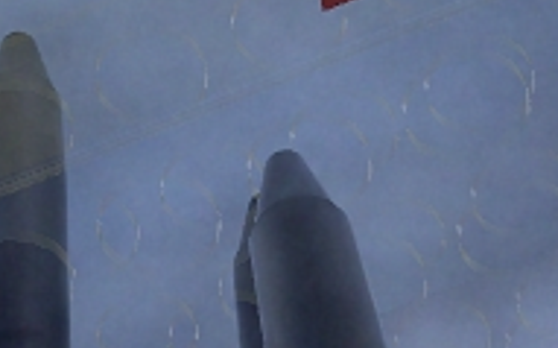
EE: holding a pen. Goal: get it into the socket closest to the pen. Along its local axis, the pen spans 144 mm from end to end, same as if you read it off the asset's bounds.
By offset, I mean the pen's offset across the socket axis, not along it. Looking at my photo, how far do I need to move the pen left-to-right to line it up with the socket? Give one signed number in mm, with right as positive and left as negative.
+2.6 mm
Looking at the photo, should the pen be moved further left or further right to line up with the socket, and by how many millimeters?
Further right, 2.6 mm
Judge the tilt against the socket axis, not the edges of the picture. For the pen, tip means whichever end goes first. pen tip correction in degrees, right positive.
3
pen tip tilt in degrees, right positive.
-3
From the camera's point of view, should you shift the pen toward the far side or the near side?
The far side
